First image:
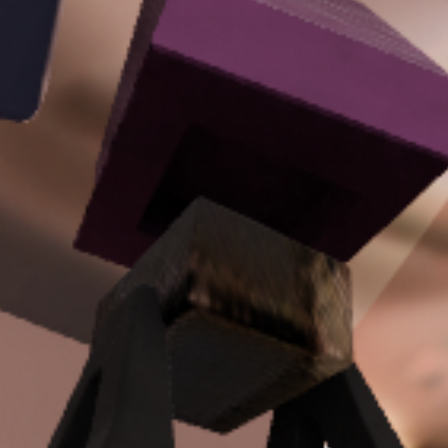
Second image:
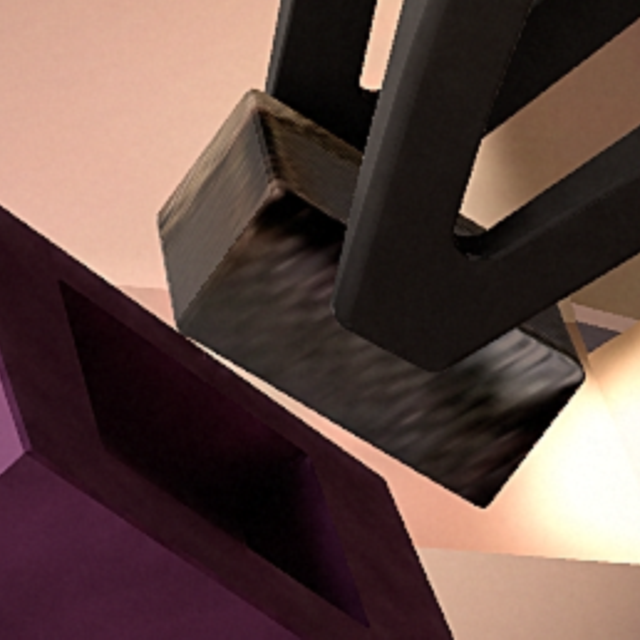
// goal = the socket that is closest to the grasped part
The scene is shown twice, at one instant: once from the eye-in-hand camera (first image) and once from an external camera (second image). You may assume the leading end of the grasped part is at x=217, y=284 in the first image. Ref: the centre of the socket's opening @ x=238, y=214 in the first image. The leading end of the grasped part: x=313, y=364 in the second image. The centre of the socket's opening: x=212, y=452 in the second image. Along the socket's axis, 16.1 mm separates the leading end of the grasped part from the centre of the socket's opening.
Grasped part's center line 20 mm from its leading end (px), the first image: x=206, y=380
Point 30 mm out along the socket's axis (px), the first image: x=203, y=353
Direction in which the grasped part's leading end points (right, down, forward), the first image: [0.10, -0.68, 0.73]
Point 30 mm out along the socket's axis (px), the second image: x=402, y=281
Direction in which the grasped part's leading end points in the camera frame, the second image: [-0.57, 0.78, 0.27]
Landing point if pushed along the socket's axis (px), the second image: x=211, y=455
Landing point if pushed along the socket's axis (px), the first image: x=235, y=212
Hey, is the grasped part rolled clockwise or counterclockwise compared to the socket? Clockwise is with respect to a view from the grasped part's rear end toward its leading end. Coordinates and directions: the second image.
Clockwise
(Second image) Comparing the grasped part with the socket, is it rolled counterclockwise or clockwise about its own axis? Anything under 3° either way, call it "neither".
Clockwise
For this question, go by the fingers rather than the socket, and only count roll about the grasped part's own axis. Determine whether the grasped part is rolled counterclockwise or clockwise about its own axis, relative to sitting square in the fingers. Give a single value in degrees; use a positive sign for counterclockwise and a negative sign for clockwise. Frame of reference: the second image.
0
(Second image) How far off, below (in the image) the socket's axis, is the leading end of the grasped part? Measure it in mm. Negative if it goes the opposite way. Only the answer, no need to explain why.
0.3
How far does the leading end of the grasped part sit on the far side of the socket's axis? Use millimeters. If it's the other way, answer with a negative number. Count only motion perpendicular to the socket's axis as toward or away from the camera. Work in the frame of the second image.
-0.8
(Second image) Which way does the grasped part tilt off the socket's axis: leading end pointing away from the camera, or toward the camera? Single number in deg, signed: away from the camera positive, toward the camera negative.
1
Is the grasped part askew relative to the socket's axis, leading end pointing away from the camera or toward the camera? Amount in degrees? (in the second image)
Away, 1°
